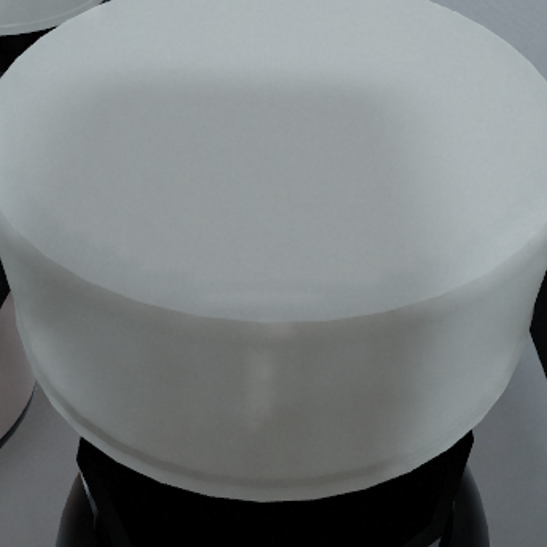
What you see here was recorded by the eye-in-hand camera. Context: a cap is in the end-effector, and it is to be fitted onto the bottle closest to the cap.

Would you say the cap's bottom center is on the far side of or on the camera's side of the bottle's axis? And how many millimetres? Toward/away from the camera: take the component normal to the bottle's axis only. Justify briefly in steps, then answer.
Bottom at (280, 256), bottle at (277, 402)
Gap along the axis ≈ 18.0 mm
Pushed straight on, it lands at (278, 366)
Its miss has a component of 36.5 px away from the camera
Scale that way ≈ 7.83 px/mm
Offset = 36.5 / 7.83 = 4.7 mm
=> Far side, 4.7 mm

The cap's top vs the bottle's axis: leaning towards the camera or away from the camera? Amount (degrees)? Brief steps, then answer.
If it were straight, the cap would be seen about 44° from end-on
It's seen about 43° from end-on
Its top leans 44 - 43 = 1° towards the camera, so its bottom points away from the camera
=> Towards, 1 degree

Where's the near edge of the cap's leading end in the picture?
(276, 502)

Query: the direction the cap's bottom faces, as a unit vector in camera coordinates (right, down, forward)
[-0.05, 0.77, 0.64]
